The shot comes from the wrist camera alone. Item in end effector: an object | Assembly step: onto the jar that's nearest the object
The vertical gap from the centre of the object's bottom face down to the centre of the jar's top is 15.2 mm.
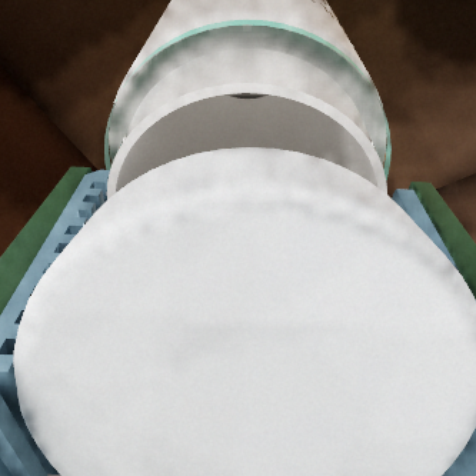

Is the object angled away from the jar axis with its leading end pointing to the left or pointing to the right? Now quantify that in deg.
1 deg left
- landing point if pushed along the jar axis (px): [248, 249]
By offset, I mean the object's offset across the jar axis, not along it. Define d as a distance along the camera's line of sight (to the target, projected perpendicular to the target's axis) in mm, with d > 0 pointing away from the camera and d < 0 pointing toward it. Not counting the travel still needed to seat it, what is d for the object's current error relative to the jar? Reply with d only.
7
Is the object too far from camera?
Yes
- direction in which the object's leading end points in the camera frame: [0.01, -0.43, 0.90]
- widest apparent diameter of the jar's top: 280 px
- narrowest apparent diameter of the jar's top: 224 px
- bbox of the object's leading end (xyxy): [67, 144, 432, 447]
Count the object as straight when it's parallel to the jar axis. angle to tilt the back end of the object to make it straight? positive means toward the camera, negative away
-16°
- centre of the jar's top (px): [245, 218]
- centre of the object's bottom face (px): [248, 324]
